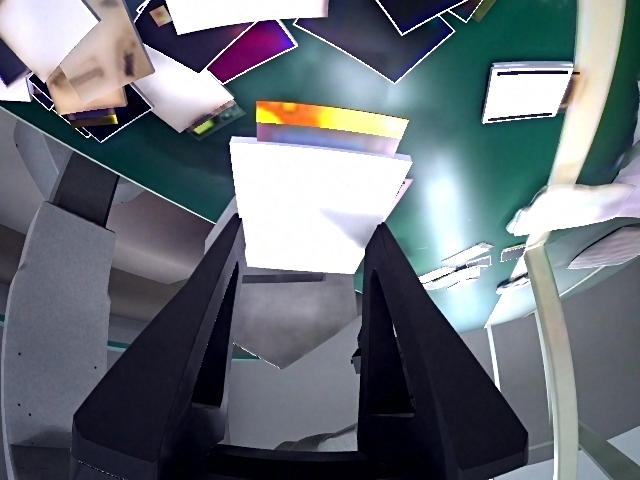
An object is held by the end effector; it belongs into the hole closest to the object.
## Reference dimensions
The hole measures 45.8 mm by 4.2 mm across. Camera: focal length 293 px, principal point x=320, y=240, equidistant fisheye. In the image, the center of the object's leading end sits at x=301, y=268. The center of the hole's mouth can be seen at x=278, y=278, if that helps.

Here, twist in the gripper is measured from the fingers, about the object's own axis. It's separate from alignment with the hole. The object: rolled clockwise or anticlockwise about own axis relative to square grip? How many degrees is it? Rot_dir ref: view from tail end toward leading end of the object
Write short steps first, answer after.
Across its leading end, its midline runs from x=249, y=263 to x=352, y=271
Square in the fingers, that would run from x=249, y=262 to x=352, y=272
So it's rolled about 1° anticlockwise
Answer: anticlockwise, 1°
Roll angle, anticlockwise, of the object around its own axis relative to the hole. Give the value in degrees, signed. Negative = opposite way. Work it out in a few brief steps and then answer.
Across its leading end, its midline runs from x=249, y=263 to x=352, y=271
Matched to the hole, that would run from x=248, y=268 to x=352, y=266
So it's rolled about 6° clockwise
Answer: -6
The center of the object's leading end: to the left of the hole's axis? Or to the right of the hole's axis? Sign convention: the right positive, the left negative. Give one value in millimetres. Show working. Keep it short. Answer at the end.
Leading end at x=301, y=268, hole at x=278, y=278
Gap along the axis ≈ 20.5 mm
Pushed straight in, it lands at x=298, y=282
Its miss has a component of 20.0 px to the right
Scale that way ≈ 2.11 px/mm
Offset = 20.0 / 2.11 = 9.5 mm
Answer: +9.5
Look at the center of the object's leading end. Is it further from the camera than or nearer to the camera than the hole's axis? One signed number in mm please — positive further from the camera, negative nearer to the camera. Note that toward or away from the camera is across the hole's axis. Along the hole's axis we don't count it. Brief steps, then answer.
Leading end at x=301, y=268, hole at x=278, y=278
Gap along the axis ≈ 20.5 mm
Pushed straight in, it lands at x=298, y=282
Its miss has a component of 1.3 px nearer to the camera
Scale that way ≈ 2.01 px/mm
Offset = 1.3 / 2.01 = 0.6 mm
Answer: -0.6
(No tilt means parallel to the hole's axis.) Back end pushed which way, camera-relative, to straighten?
Toward the camera.
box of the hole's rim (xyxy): [230, 273, 326, 283]
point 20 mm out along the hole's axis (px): x=278, y=264
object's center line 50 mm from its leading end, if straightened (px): x=316, y=202
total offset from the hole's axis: 9.5 mm
